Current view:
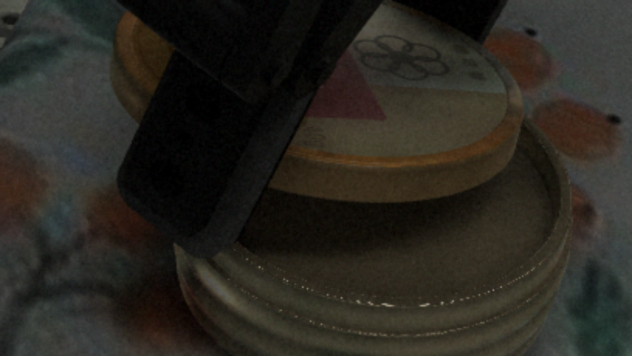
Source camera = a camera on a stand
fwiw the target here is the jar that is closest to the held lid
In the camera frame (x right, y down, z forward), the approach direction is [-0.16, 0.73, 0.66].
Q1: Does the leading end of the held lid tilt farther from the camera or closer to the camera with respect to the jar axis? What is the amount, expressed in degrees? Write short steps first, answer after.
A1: Leading end at (316, 98)
10 mm back along its center line: (326, 49)
If it were straight, that would be at (322, 53)
The difference has a component of 6.1 px farther from the camera
At about 3.24 px/mm, that's 6.1 / 3.24 = 1.9 mm
Its back end leans asin(1.9 / 10) = 11° that way, so its leading end points closer to the camera
Final answer: 11° closer
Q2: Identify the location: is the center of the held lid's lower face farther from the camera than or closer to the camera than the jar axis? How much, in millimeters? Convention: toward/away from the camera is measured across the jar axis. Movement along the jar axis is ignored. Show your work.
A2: Leading end at (316, 98), jar at (380, 171)
Gap along the axis ≈ 8.4 mm
Pushed straight on, it lands at (312, 134)
Its miss has a component of 27.3 px farther from the camera
Scale that way ≈ 3.37 px/mm
Offset = 27.3 / 3.37 = 8.1 mm
Final answer: 8.1 mm farther
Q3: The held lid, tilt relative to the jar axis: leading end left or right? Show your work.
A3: Leading end at (316, 98)
10 mm back along its center line: (326, 49)
If it were straight, that would be at (322, 53)
The difference has a component of 3.5 px right
At about 5.62 px/mm, that's 3.5 / 5.62 = 0.6 mm
Its back end leans asin(0.6 / 10) = 3° that way, so its leading end points left
Final answer: left
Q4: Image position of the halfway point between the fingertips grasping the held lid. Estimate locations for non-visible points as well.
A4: (290, 152)
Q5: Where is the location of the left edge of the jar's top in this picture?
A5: (183, 144)
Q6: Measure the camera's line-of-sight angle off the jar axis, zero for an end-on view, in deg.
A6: 51
